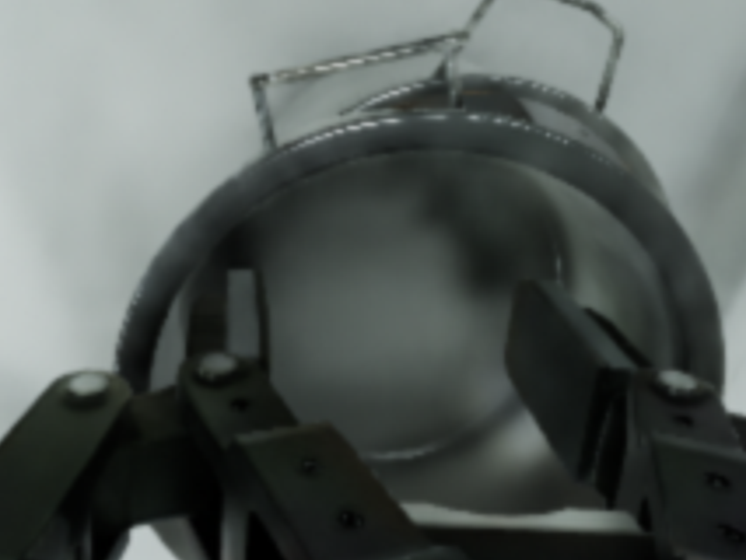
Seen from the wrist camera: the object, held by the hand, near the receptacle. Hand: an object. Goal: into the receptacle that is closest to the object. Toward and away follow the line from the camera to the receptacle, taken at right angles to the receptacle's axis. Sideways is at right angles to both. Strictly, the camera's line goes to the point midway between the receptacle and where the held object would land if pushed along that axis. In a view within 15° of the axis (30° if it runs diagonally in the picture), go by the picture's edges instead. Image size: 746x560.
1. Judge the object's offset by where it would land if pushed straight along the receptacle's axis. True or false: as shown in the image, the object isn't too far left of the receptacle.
False

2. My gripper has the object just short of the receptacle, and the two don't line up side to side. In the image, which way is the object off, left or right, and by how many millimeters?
Left, 16.9 mm
